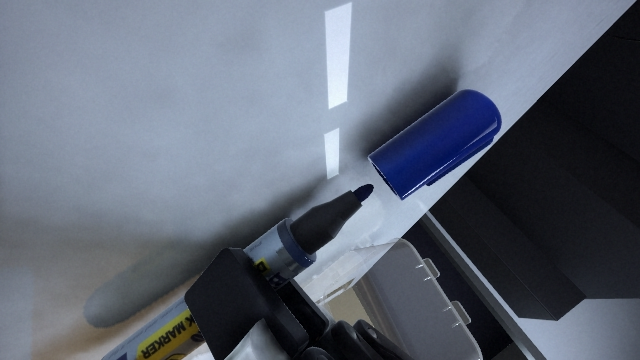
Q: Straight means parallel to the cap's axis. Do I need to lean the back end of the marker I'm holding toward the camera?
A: No.
